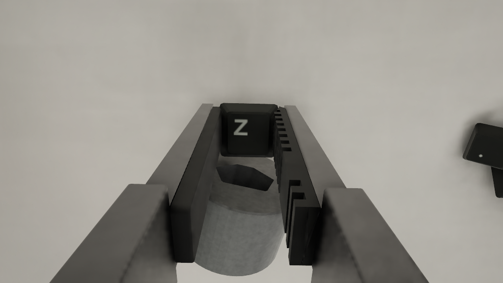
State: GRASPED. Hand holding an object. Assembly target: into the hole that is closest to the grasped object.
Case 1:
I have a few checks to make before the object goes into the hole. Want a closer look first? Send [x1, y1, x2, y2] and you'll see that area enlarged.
[170, 70, 320, 220]
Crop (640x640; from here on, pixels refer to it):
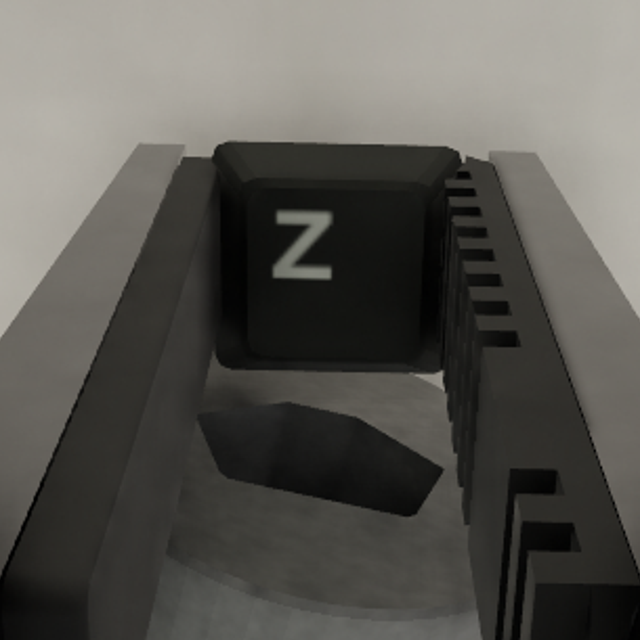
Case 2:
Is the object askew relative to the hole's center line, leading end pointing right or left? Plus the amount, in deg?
13° right
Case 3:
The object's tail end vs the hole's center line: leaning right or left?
left
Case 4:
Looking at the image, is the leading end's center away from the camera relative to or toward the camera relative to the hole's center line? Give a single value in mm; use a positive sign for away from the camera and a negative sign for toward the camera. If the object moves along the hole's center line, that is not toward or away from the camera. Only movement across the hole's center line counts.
6.3
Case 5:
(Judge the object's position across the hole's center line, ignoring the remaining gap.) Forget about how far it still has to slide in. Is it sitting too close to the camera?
No
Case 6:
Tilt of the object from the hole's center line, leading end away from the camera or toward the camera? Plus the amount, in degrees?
1° toward
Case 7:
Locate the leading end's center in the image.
(332, 379)
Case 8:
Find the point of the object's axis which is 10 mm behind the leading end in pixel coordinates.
(335, 258)
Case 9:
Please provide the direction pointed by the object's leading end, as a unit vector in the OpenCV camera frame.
[-0.02, 0.92, 0.39]
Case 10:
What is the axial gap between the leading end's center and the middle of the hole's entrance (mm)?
2.8
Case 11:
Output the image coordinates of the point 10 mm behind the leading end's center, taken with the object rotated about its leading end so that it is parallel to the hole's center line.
(364, 264)
